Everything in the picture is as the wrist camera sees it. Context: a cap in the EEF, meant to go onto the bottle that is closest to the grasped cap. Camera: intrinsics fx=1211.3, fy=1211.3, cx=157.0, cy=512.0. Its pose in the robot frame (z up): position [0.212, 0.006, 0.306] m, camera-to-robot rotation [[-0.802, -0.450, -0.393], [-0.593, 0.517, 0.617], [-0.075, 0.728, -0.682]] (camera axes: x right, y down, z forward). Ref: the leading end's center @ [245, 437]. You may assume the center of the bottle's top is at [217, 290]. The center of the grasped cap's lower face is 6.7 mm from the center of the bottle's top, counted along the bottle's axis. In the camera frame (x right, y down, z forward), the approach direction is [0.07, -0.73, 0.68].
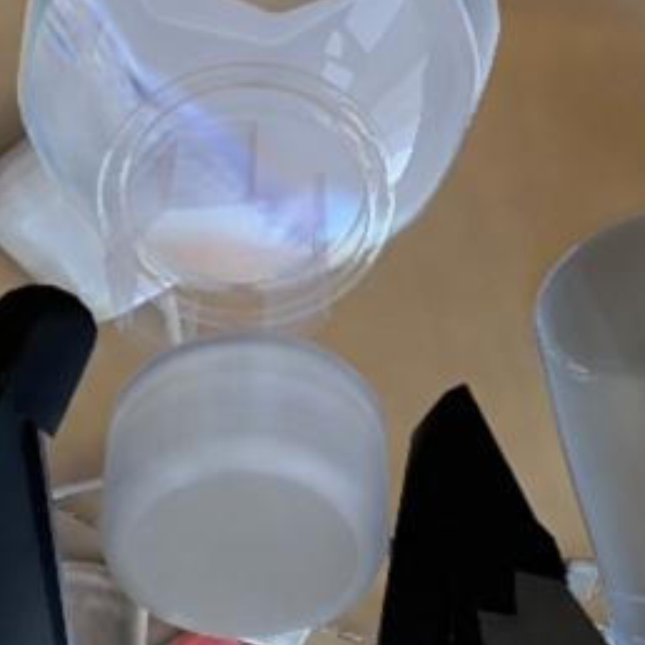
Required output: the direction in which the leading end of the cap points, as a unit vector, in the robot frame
[0.00, 0.01, -1.00]
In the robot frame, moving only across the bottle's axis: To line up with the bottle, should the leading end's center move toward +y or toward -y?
-y
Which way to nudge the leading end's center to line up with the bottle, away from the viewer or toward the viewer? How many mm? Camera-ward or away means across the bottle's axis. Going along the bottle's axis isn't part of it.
toward, 14.4 mm
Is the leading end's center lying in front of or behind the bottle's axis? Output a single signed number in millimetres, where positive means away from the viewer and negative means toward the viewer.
14.4
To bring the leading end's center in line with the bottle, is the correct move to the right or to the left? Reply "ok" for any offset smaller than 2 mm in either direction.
left
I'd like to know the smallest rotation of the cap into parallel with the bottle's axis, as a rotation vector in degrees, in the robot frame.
[-1, 0, 0]
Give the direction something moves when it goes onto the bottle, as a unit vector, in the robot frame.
[0.00, 0.00, -1.00]
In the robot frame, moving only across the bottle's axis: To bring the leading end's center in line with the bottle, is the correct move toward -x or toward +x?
+x
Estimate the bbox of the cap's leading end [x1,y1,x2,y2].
[109, 327, 385, 531]
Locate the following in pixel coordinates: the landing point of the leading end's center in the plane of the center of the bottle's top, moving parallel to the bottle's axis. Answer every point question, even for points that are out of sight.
[247, 396]
